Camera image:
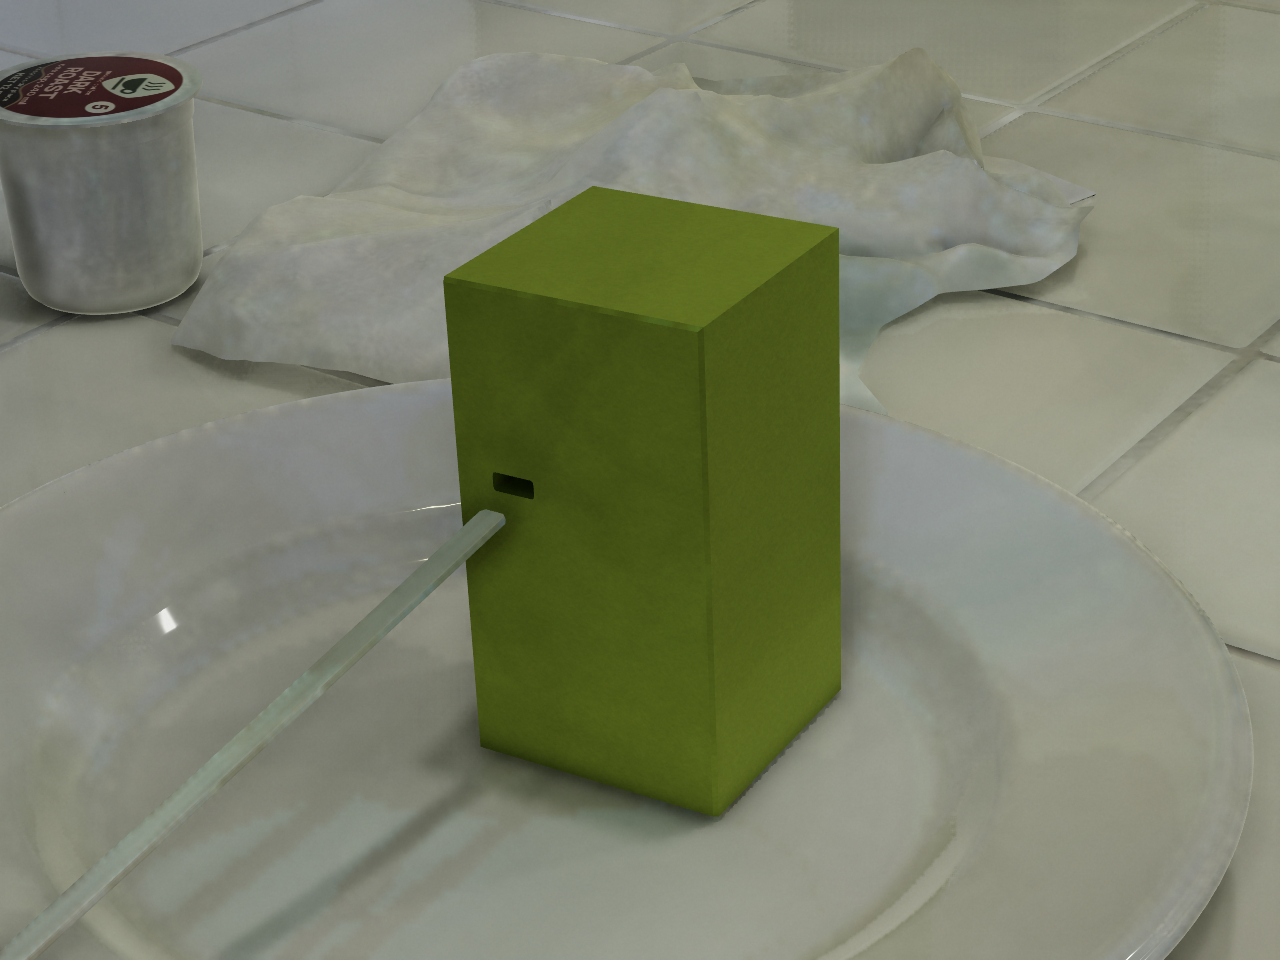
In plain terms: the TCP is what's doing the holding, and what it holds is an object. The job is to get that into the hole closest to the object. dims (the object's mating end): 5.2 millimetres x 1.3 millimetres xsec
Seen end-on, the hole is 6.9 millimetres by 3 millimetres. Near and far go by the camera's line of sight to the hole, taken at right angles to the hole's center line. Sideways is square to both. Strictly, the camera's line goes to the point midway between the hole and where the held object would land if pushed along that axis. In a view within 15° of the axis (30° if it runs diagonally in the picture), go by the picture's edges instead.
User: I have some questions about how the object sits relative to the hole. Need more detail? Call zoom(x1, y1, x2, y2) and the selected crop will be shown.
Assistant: zoom(320, 410, 570, 660)
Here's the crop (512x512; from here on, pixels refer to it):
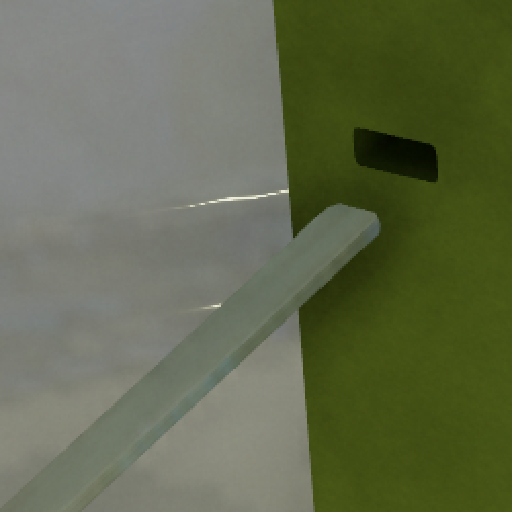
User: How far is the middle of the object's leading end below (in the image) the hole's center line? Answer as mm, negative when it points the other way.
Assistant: 2
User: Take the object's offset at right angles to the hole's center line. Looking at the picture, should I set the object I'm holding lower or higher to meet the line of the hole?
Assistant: higher
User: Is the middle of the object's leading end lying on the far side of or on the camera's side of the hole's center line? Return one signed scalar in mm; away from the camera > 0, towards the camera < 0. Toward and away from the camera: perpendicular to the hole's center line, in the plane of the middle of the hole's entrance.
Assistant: 2
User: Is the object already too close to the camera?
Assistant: No
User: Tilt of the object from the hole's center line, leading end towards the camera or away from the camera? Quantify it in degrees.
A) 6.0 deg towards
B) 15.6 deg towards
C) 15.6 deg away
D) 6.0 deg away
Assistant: B
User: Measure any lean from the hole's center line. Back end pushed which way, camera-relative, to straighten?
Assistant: Toward the camera.
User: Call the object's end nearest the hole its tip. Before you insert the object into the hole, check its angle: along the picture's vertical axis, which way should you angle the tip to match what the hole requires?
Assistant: Down
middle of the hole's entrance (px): [395, 155]
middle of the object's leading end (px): [358, 214]
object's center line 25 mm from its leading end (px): [118, 433]
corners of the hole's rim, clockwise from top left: [352, 126], [436, 146], [439, 184], [355, 164]
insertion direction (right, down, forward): [0.51, -0.41, 0.76]
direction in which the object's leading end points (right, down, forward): [0.61, -0.57, 0.55]
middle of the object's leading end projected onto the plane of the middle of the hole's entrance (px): [390, 190]
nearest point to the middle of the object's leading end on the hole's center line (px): [363, 179]
